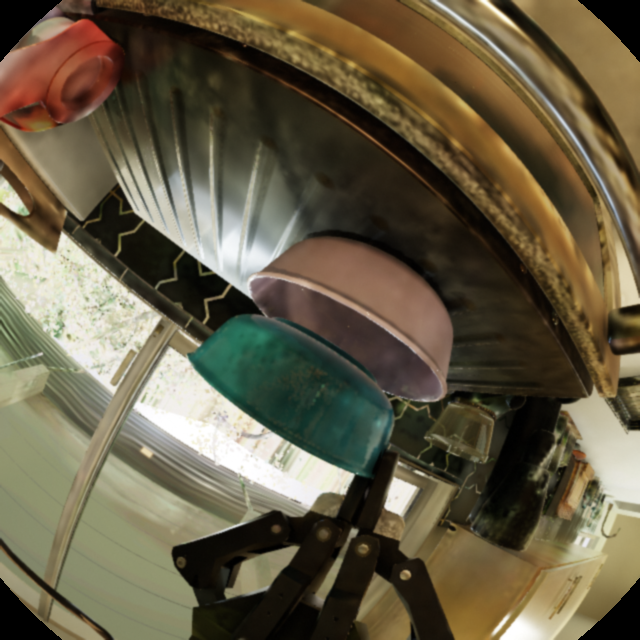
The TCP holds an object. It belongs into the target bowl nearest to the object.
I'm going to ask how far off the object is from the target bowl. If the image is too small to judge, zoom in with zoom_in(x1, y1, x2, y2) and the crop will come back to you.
zoom_in(210, 160, 540, 490)
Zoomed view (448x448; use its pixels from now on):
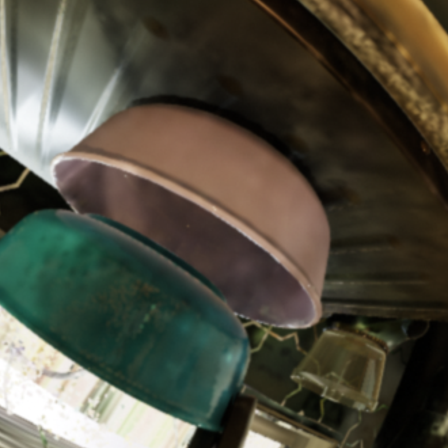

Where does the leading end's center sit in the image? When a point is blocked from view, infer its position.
(153, 262)

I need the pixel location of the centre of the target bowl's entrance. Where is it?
(176, 254)

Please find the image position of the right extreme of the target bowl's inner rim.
(296, 324)

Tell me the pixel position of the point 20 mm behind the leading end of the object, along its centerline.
(126, 304)

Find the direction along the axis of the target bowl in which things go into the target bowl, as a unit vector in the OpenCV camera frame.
[0.51, -0.81, 0.28]

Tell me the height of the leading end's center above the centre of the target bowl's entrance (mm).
5.6

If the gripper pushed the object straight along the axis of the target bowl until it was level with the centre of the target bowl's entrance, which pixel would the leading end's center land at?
(160, 250)

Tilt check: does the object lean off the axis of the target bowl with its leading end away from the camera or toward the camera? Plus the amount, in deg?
1 degree toward

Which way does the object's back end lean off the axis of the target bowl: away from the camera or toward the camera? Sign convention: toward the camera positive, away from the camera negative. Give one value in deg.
-1

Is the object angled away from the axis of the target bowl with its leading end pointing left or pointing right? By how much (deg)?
1 degree right

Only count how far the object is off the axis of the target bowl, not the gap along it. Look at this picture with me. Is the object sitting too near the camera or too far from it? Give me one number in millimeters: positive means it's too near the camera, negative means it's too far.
-7.6 mm
